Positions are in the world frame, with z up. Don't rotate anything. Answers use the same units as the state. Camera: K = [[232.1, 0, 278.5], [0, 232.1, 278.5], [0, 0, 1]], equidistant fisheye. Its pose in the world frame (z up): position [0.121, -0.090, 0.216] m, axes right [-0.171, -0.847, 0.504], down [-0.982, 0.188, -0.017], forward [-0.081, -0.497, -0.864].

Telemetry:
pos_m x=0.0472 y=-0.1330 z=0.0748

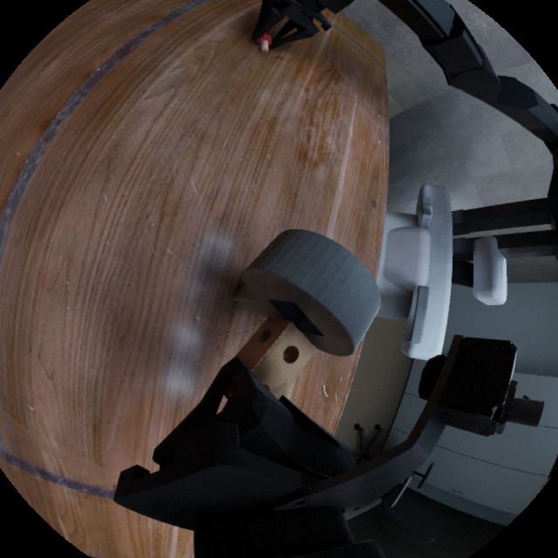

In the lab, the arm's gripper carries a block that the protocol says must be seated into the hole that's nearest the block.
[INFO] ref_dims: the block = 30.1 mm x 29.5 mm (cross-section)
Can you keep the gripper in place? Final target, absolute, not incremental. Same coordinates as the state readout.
x=0.0472 y=-0.1330 z=0.0748
